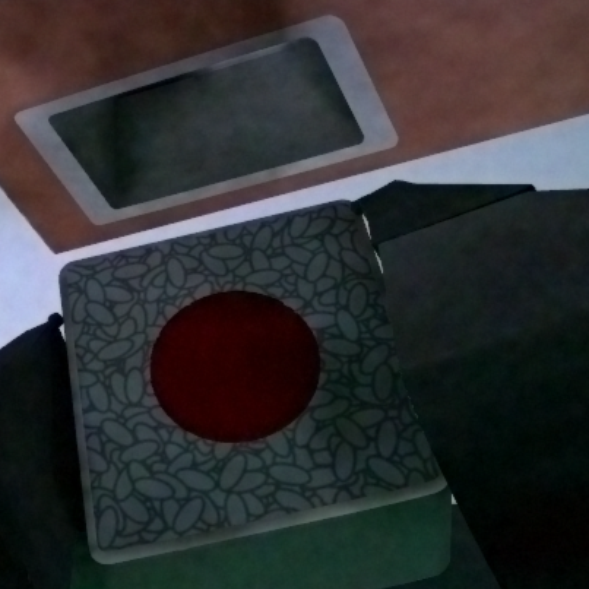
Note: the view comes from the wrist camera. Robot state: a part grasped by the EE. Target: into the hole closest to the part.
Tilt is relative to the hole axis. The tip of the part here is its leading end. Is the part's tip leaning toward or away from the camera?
It's leaning toward the camera.

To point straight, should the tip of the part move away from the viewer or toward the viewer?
away

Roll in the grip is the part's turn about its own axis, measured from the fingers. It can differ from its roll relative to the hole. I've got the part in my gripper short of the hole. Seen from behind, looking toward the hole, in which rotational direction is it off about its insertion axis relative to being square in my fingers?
Clockwise

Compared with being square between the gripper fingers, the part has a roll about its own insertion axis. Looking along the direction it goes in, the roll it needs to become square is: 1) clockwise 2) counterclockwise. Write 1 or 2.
2

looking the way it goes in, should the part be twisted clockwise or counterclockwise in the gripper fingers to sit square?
counterclockwise

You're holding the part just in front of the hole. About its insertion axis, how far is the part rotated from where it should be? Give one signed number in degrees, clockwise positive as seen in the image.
+14.4°

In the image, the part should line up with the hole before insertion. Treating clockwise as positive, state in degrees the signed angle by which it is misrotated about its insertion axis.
+14.4°

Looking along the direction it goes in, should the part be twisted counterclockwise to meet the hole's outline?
Yes.

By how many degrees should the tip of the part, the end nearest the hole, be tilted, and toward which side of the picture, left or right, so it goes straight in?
9.4° to the right

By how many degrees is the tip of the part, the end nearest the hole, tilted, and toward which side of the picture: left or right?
9.4° to the left
